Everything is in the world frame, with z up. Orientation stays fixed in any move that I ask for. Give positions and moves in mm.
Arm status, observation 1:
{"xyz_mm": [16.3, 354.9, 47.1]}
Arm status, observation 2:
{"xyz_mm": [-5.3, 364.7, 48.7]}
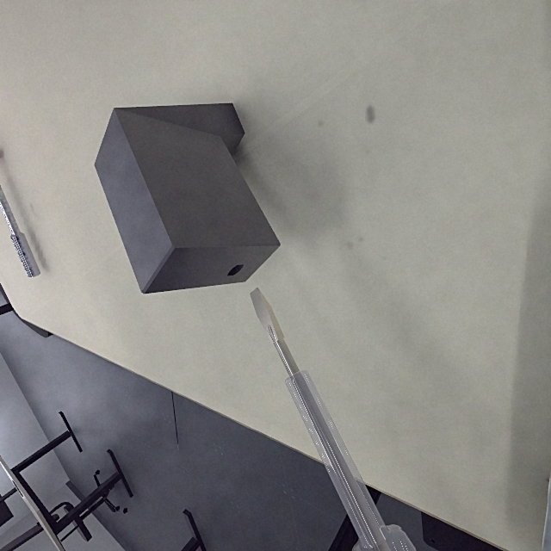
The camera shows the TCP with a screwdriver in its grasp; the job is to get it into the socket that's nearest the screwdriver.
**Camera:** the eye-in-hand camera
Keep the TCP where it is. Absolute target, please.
[-5.3, 364.7, 48.7]
